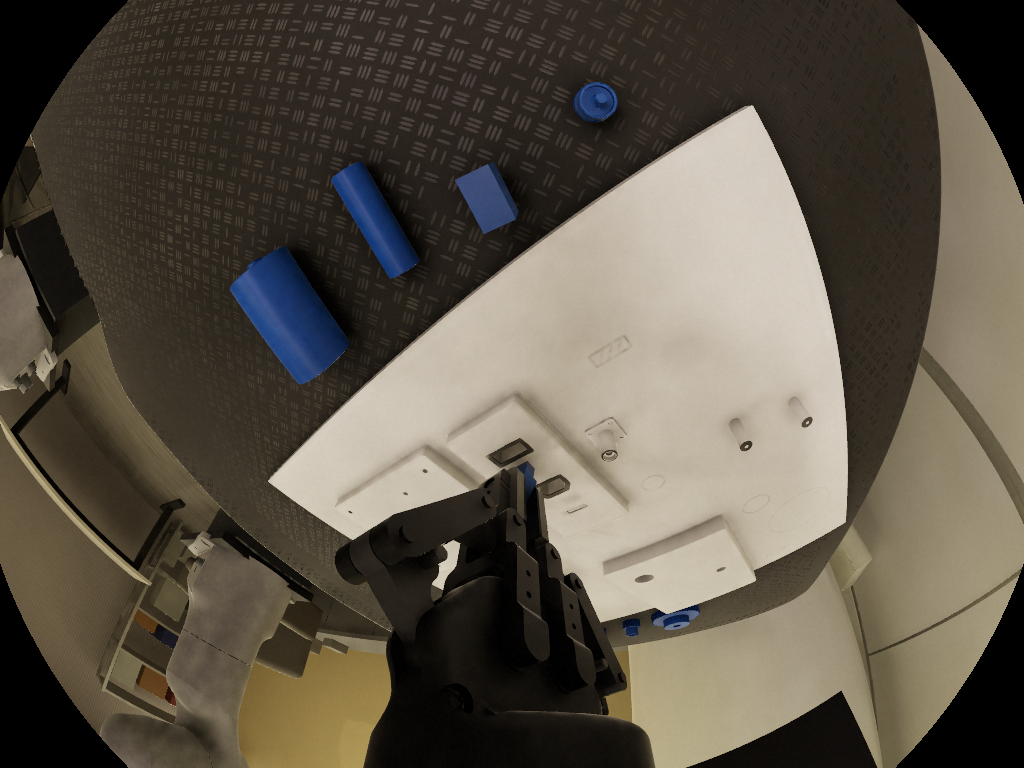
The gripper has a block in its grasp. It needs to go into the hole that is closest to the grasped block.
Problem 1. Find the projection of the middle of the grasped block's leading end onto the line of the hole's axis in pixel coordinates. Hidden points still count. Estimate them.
(509, 459)
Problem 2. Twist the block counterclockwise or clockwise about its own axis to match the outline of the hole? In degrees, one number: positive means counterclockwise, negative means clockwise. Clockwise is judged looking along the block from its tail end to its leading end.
0
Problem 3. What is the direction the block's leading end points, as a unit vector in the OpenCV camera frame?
[0.14, -0.46, 0.88]
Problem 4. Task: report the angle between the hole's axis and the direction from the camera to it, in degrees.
47°
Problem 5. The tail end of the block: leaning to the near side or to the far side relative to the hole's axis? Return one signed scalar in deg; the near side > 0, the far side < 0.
8
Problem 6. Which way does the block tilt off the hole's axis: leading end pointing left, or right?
right
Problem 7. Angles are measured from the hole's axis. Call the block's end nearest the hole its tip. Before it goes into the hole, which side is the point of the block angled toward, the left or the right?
It's angled toward the right.
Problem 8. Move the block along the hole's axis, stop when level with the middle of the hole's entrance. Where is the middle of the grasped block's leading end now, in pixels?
(518, 465)
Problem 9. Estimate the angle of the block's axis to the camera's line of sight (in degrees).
42°
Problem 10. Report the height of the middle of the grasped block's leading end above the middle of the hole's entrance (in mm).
4.2 mm
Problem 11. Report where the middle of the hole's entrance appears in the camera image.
(509, 453)
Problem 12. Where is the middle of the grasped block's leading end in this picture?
(517, 471)
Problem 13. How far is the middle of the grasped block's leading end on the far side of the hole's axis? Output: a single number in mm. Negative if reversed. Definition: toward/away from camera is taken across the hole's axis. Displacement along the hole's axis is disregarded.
9.2
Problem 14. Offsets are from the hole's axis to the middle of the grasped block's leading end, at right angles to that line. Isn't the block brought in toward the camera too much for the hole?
No
